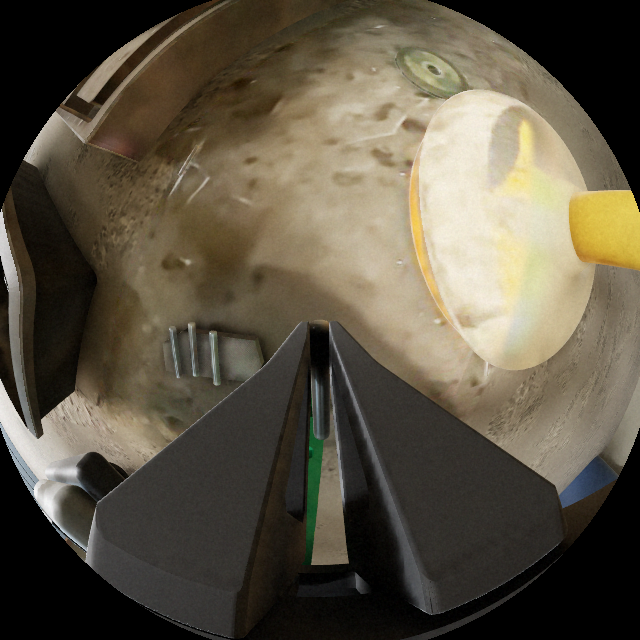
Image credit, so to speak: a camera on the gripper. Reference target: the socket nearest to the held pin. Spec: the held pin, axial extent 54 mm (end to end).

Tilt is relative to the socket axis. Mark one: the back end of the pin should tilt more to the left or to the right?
right
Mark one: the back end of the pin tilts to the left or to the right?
left
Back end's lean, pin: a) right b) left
b
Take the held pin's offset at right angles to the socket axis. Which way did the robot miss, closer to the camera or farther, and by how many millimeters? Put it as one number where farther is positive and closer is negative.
-8 mm
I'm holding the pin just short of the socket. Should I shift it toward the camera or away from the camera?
I should shift it away from the camera.
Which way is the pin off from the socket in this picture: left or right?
right
